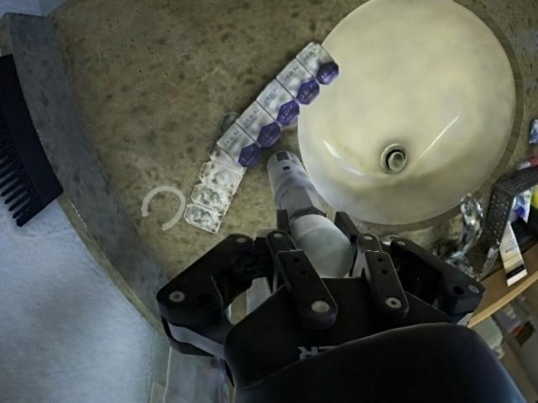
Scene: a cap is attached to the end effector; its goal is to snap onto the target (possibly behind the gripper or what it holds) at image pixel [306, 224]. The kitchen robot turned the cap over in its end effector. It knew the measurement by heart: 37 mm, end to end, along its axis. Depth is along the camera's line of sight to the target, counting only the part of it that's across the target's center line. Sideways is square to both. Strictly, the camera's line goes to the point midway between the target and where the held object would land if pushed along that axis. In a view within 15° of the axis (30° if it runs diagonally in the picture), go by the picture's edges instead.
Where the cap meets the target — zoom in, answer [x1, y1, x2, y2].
[230, 180, 380, 330]
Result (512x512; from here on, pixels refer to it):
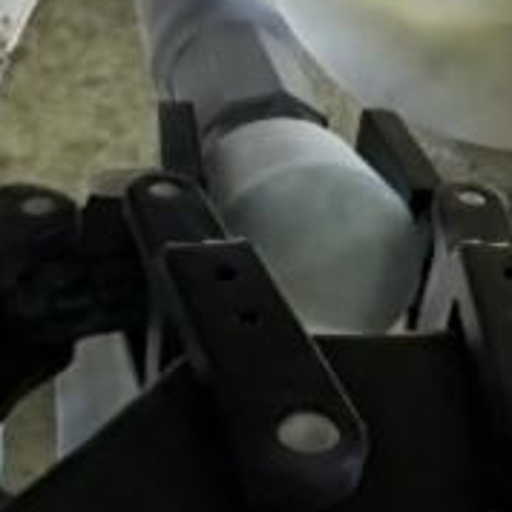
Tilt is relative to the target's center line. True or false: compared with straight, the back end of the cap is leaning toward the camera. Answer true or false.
true
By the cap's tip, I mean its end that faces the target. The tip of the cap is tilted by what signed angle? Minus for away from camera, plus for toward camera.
-21°
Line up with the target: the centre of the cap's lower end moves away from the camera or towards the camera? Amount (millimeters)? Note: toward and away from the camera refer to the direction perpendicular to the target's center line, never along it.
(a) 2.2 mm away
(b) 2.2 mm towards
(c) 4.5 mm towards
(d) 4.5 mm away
b
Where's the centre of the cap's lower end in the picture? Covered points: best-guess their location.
[277, 203]
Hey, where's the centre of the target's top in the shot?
[262, 154]
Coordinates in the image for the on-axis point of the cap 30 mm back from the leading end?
[306, 257]
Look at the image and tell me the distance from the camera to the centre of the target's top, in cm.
17.5 cm
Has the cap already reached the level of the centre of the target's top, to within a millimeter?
No
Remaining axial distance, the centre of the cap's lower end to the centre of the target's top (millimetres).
13.8 mm
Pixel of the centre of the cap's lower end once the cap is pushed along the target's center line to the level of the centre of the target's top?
[262, 163]
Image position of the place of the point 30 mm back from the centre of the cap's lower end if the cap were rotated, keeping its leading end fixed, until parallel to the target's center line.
[317, 311]
